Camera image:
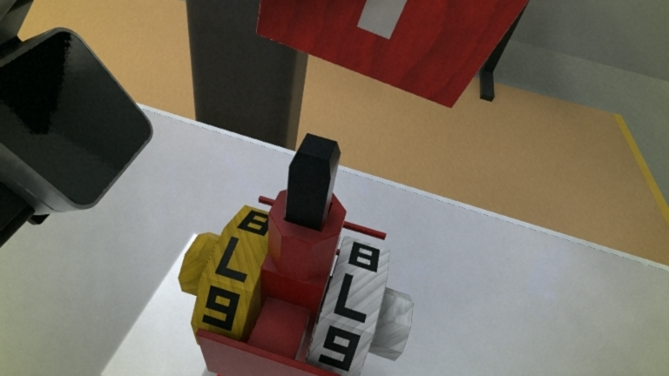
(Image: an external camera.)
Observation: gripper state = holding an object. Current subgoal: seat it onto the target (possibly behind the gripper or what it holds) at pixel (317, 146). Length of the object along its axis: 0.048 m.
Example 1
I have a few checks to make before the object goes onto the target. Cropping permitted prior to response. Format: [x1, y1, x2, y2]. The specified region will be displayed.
[200, 0, 550, 350]
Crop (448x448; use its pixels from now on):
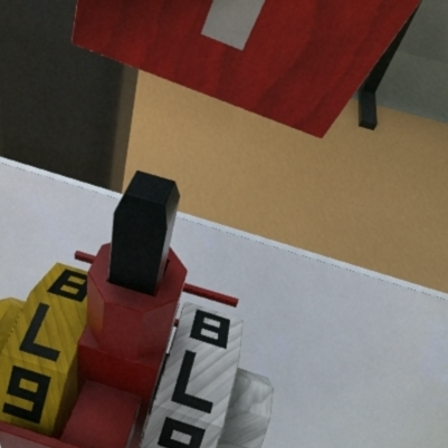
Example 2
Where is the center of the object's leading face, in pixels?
(208, 62)
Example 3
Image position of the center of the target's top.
(150, 187)
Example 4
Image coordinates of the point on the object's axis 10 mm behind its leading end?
(232, 2)
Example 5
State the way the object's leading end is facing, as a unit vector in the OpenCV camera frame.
[-0.29, 0.59, 0.76]
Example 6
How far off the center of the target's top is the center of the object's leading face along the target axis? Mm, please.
30.2 mm
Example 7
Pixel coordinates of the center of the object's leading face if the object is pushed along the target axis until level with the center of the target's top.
(178, 200)
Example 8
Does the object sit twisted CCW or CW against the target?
It sits twisted 10° CCW.
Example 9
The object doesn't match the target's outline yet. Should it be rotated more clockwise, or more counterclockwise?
It should be rotated more clockwise.
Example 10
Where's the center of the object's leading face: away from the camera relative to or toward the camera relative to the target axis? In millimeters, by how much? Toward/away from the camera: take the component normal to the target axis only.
Toward, 2.4 mm
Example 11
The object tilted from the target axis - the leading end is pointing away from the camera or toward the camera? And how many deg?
Away, 4°
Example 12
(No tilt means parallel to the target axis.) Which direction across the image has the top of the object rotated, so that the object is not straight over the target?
Right
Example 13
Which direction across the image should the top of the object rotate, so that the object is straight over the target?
Left
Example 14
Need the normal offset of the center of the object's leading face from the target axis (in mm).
6.7 mm
